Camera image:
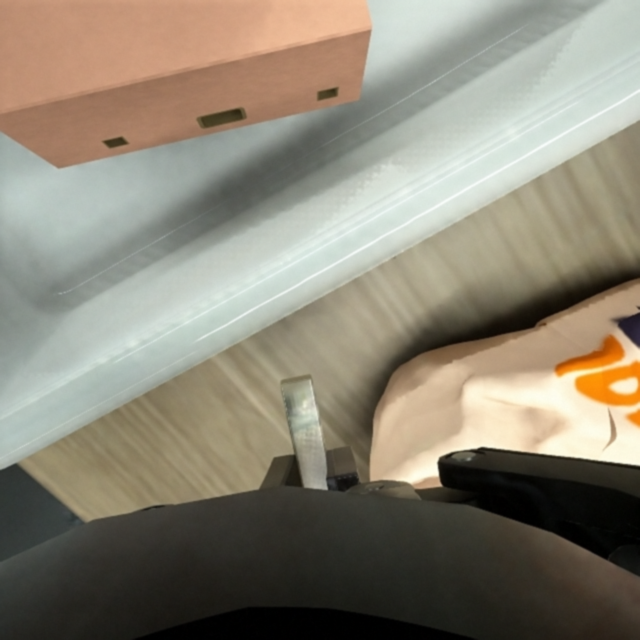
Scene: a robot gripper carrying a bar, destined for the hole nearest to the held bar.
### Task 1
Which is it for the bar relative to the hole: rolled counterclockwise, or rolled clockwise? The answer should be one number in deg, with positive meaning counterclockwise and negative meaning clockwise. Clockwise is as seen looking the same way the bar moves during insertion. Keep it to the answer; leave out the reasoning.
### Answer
-1

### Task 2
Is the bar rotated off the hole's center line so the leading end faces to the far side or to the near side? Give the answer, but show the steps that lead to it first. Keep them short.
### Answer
If it were straight, the bar would be seen about 94° from end-on
It's seen about 104° from end-on
Its tail end leans 104 - 94 = 10° to the far side, so its leading end points to the near side
Answer: near side

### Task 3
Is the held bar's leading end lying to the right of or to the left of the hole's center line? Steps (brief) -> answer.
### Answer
Leading end at (295, 378), hole at (222, 118)
Gap along the axis ≈ 75.9 mm
Pushed straight in, it lands at (235, 118)
Its miss has a component of 12.8 px right
Scale that way ≈ 3.55 px/mm
Offset = 12.8 / 3.55 = 3.6 mm
Answer: right

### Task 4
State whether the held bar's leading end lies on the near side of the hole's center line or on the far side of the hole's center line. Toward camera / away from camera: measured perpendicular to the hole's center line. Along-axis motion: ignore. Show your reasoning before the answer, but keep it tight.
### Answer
Leading end at (295, 378), hole at (222, 118)
Gap along the axis ≈ 75.9 mm
Pushed straight in, it lands at (235, 118)
Its miss has a component of 2.7 px to the far side
Scale that way ≈ 1.5 px/mm
Offset = 2.7 / 1.5 = 1.8 mm
Answer: far side
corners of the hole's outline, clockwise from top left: (199, 117), (239, 108), (243, 118), (205, 127)
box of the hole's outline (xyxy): [199, 108, 243, 127]
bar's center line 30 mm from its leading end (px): (315, 477)
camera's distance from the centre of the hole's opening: 16.5 cm
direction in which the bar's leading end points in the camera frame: [-0.19, -0.97, -0.15]
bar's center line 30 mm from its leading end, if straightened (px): (319, 483)
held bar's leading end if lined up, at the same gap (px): (283, 381)
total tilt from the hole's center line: 10°
